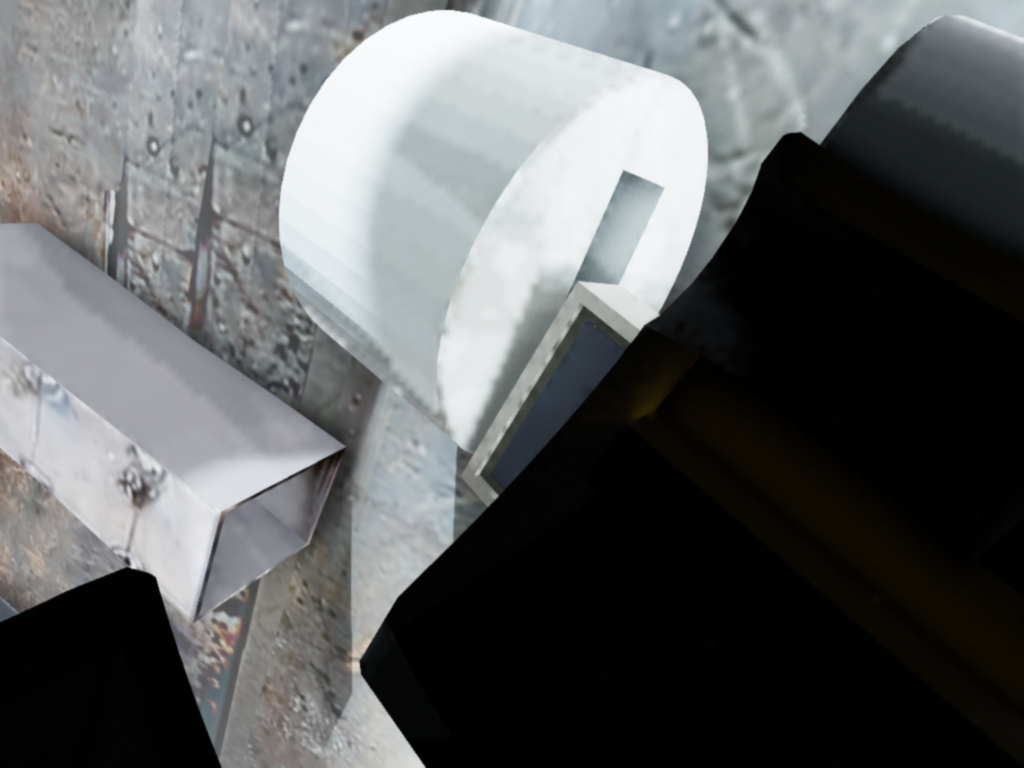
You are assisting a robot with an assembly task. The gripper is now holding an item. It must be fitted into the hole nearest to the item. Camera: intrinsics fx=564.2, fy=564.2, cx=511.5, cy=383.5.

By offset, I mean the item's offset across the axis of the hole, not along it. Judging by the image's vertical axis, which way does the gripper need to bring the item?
Up

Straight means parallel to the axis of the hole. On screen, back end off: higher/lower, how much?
Lower, 7°

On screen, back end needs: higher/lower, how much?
Higher, 7°

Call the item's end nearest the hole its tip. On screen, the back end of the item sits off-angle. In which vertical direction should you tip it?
Up

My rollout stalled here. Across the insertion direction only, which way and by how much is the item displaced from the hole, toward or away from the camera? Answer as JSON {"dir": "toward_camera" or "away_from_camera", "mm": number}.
{"dir": "toward_camera", "mm": 8.5}

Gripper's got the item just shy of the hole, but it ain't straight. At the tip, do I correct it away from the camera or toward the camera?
Away
